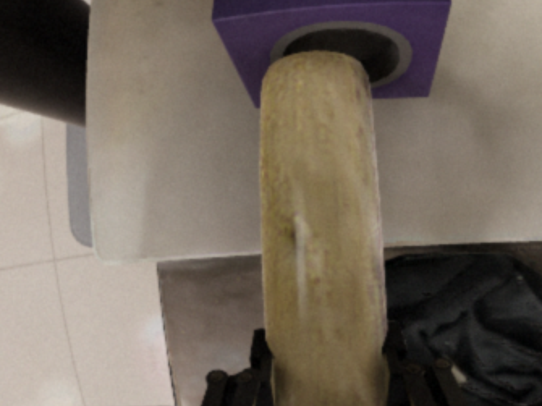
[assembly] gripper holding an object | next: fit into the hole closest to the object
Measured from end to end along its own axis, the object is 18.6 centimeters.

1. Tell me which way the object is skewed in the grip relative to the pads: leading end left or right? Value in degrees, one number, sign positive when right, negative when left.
0
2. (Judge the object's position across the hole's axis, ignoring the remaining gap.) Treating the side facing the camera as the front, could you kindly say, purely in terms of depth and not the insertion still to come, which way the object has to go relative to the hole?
Toward the front
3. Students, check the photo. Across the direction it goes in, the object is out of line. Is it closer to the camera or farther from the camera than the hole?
Farther
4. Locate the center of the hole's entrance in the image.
[341, 60]
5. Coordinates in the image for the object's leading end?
[315, 69]
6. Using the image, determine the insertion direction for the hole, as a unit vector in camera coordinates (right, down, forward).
[-0.04, -0.99, 0.09]
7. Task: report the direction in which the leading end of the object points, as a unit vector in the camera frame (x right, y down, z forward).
[-0.05, -0.99, 0.09]
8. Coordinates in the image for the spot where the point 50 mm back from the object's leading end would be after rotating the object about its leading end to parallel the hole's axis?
[318, 175]
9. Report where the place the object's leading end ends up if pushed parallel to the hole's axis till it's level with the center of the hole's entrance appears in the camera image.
[315, 66]
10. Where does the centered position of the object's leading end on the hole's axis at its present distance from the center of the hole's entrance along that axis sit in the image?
[341, 63]
